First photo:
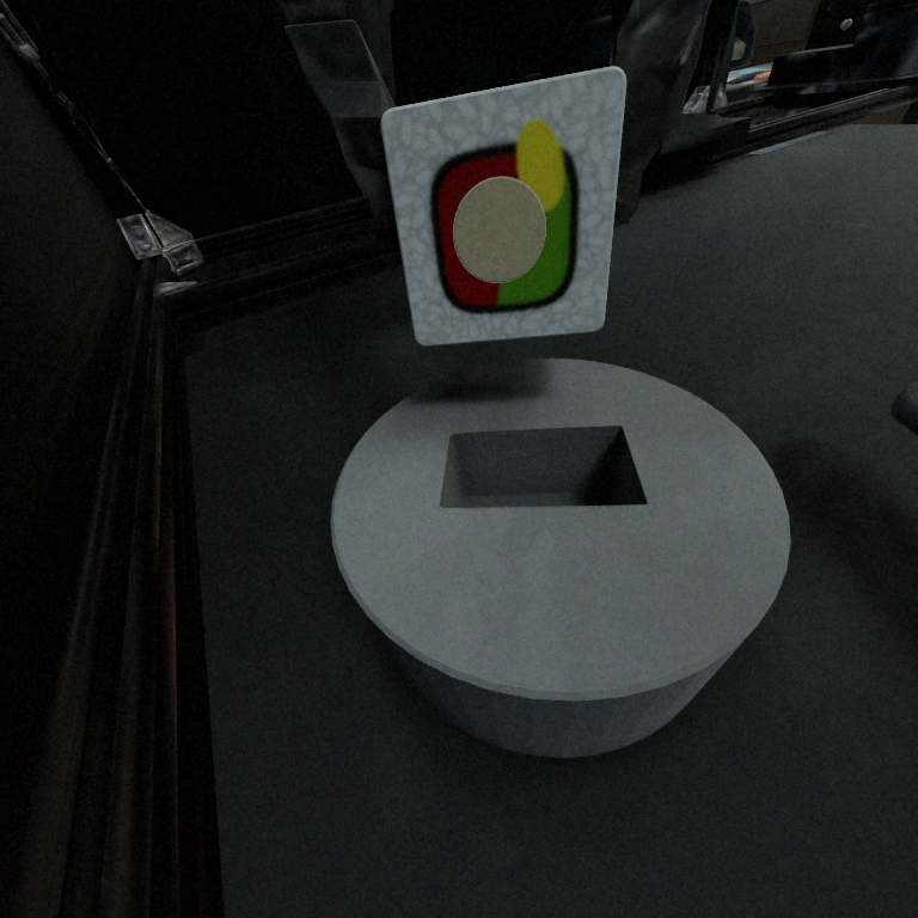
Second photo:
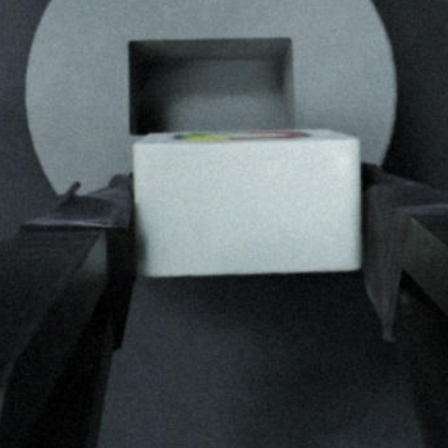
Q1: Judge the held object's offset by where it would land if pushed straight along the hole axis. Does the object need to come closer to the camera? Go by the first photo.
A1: Yes.
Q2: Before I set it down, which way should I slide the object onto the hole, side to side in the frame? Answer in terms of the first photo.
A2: Right
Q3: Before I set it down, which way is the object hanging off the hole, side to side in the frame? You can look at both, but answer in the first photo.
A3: Left
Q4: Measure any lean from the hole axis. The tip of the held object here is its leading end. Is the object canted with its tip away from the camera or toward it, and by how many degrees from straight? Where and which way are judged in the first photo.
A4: Tip toward the camera, 11°
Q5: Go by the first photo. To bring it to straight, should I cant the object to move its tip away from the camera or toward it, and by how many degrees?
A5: Tip away from the camera, 11°
